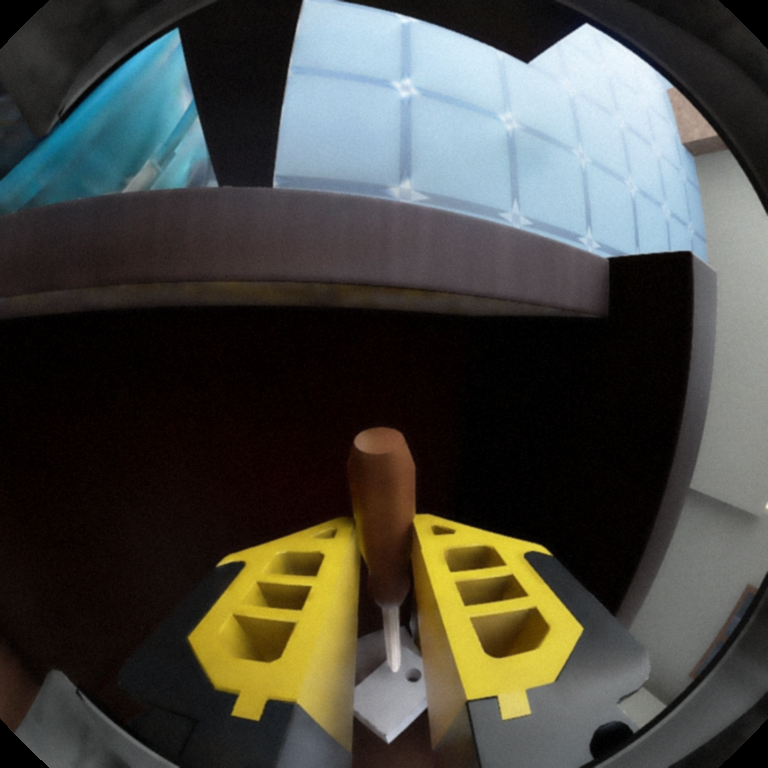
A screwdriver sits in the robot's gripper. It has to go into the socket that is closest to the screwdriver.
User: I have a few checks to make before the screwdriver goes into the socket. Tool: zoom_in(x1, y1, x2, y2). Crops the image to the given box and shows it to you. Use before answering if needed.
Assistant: zoom_in(330, 630, 430, 730)
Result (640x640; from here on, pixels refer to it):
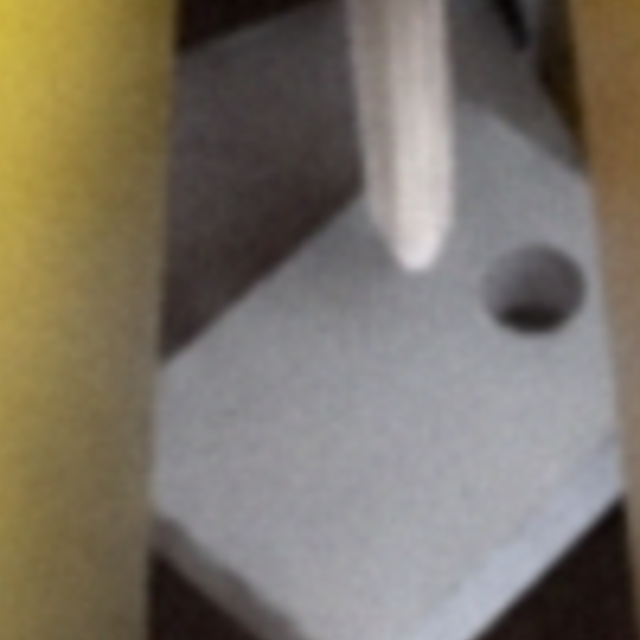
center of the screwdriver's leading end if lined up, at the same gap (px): (534, 271)
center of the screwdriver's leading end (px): (416, 252)
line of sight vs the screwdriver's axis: 21°
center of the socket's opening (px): (533, 289)

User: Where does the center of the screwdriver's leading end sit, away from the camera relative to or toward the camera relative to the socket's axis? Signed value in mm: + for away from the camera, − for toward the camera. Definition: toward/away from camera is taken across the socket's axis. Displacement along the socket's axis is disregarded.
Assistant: 2.0

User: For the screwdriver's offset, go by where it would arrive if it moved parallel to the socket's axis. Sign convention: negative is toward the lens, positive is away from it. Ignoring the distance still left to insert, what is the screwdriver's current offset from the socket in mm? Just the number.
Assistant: 2.0
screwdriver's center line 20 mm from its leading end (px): (409, 158)

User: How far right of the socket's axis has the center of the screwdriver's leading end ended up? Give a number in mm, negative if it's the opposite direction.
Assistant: -8.7

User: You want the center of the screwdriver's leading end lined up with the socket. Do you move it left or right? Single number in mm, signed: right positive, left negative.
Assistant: 8.7
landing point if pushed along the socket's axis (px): (417, 270)

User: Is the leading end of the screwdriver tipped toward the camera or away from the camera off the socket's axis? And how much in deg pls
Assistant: 1° toward
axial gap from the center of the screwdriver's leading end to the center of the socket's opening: 4.6 mm
